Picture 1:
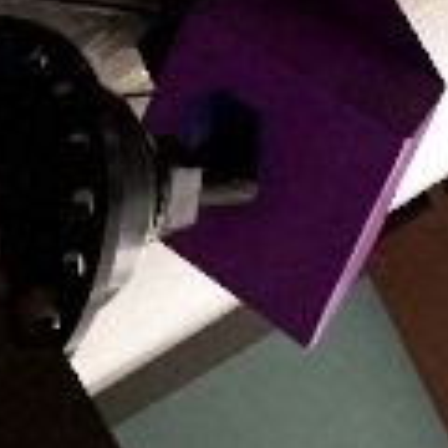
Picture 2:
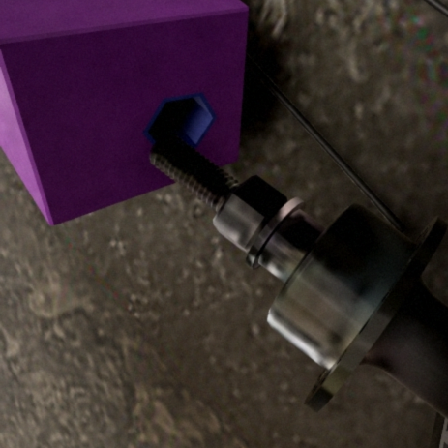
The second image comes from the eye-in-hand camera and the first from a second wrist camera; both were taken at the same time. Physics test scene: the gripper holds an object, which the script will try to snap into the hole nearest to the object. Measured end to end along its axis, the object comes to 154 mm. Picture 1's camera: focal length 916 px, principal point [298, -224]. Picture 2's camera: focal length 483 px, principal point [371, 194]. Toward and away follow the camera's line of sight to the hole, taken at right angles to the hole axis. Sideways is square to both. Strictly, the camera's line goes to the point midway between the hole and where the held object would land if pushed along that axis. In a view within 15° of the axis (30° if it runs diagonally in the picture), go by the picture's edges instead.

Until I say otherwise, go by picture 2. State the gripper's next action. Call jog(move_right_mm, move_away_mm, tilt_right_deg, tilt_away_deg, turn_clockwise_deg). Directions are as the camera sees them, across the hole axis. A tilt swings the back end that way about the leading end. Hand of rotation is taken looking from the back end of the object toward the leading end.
jog(6.3, 5.1, -11, -17, 0)
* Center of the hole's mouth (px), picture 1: [224, 133]
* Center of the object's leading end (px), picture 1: [242, 180]
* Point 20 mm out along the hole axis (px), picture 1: [168, 176]
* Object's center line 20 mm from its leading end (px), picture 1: [164, 186]
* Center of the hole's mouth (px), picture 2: [181, 124]
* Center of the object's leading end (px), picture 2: [161, 147]
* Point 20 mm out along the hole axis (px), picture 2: [232, 179]
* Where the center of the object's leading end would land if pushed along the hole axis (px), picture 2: [145, 128]
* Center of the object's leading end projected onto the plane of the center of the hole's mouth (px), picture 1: [258, 165]
